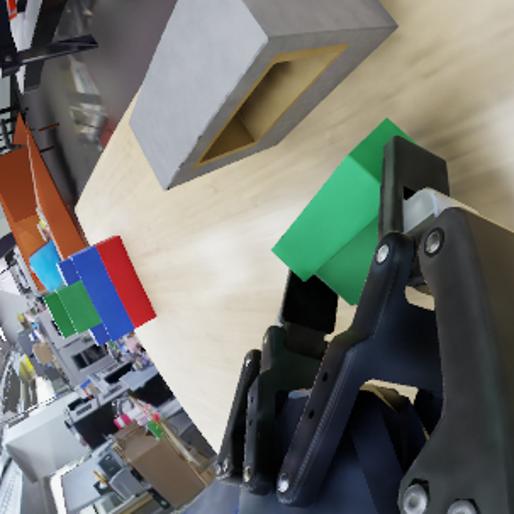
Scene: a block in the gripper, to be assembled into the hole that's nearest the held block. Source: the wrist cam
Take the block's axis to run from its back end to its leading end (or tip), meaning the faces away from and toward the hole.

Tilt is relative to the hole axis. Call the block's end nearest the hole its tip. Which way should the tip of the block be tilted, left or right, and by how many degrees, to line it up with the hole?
Right, 15 degrees

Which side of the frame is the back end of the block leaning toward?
Right

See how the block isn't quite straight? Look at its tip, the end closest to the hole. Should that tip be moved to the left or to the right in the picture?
Right

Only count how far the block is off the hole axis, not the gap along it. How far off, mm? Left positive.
-4 mm

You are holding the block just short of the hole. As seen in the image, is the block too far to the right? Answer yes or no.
Yes
